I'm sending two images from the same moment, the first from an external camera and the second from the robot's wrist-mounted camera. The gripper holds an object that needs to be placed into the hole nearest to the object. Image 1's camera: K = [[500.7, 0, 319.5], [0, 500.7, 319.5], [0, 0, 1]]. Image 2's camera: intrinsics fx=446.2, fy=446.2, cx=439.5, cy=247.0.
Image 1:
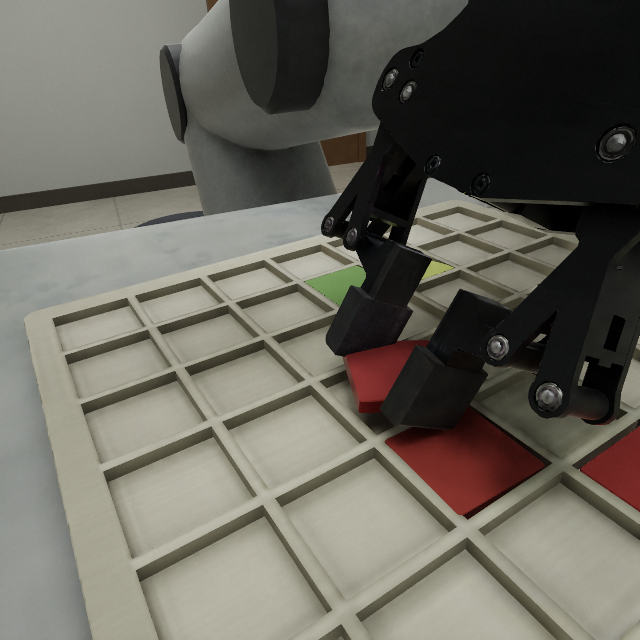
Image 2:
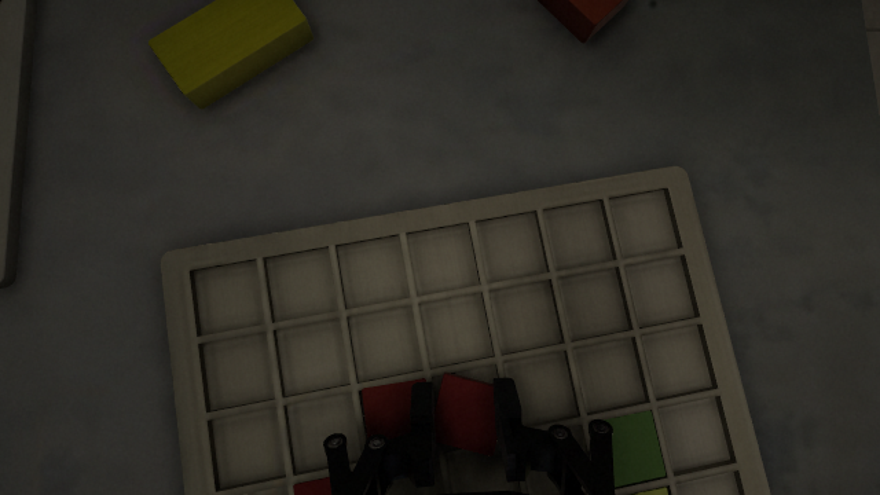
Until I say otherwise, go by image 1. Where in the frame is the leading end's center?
(395,378)

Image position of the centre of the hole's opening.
(385,388)

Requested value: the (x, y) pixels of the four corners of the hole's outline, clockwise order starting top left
(318,381), (392,350), (456,395), (377,435)

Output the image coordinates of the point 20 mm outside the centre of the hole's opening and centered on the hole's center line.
(387,325)

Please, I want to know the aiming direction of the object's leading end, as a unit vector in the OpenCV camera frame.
[-0.05, 0.86, 0.51]

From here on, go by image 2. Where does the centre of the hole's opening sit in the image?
(470,404)

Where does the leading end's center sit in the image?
(467,412)

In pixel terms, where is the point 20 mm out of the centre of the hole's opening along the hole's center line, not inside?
(476,416)

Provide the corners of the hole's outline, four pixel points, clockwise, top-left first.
(431,376), (496,363), (509,431), (443,445)

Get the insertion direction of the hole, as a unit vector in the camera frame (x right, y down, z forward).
[-0.05, 0.12, 0.99]

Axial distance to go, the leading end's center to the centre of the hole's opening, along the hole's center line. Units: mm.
3 mm

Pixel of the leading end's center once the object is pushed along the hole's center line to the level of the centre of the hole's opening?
(466,410)

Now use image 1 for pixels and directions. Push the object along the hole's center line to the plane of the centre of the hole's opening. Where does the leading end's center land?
(395,388)

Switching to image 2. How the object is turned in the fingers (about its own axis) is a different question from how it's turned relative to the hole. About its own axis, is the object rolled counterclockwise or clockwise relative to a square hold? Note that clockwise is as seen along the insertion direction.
clockwise

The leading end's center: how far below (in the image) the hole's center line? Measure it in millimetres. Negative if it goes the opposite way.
+2

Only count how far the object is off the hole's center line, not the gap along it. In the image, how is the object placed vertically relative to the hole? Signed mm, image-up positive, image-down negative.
-2 mm

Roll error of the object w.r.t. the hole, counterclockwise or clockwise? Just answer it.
clockwise

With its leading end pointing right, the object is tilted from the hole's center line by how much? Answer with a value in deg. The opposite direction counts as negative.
+3

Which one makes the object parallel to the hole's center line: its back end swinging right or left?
right

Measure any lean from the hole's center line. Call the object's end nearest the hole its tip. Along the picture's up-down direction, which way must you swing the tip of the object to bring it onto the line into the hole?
Downward

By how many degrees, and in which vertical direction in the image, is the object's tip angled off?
5° up

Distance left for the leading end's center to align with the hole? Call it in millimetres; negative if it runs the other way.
-1
